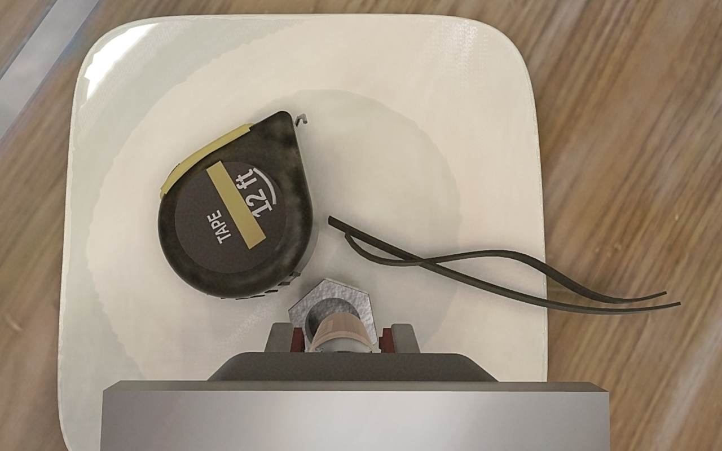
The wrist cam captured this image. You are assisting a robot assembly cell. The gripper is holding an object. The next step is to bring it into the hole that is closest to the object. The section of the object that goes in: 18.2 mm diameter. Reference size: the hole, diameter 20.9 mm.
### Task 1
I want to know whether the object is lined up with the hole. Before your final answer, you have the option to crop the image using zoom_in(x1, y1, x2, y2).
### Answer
zoom_in(280, 290, 400, 410)
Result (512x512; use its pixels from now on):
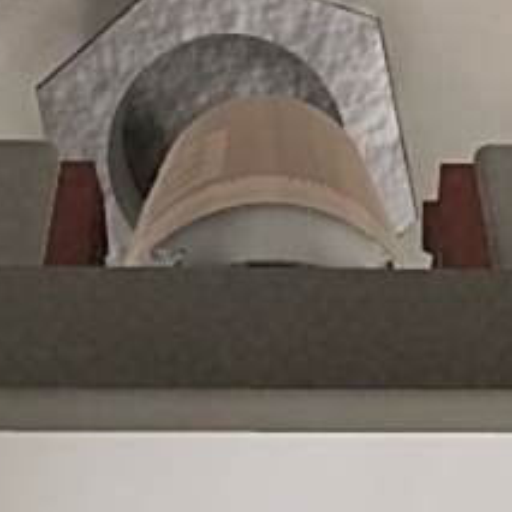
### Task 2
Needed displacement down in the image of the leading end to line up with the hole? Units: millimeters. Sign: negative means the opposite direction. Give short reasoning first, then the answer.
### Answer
Leading end at [264, 203], hole at [227, 154]
Gap along the axis ≈ 9.2 mm
Pushed straight in, it lands at [265, 189]
Its miss has a component of 35.2 px down in the image
Scale that way ≈ 11.63 px/mm
Offset = 35.2 / 11.63 = 3.0 mm
Final answer: -3.0
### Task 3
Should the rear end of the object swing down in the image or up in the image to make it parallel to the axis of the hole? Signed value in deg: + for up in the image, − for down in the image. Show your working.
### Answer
Leading end at [264, 203]
20 mm back along its center line: [265, 246]
If it were straight, that would be at [262, 240]
The difference has a component of 5.8 px down in the image
At about 13.99 px/mm, that's 5.8 / 13.99 = 0.4 mm
Its rear end leans asin(0.4 / 20) = 1° that way, so its leading end points up in the image
Final answer: 1
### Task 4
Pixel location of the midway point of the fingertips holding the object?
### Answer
[265, 274]
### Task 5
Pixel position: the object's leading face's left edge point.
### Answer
[154, 204]
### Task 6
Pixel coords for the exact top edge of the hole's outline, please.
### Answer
[228, 33]
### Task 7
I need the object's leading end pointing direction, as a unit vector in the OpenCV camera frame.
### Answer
[-0.04, 0.08, 1.00]
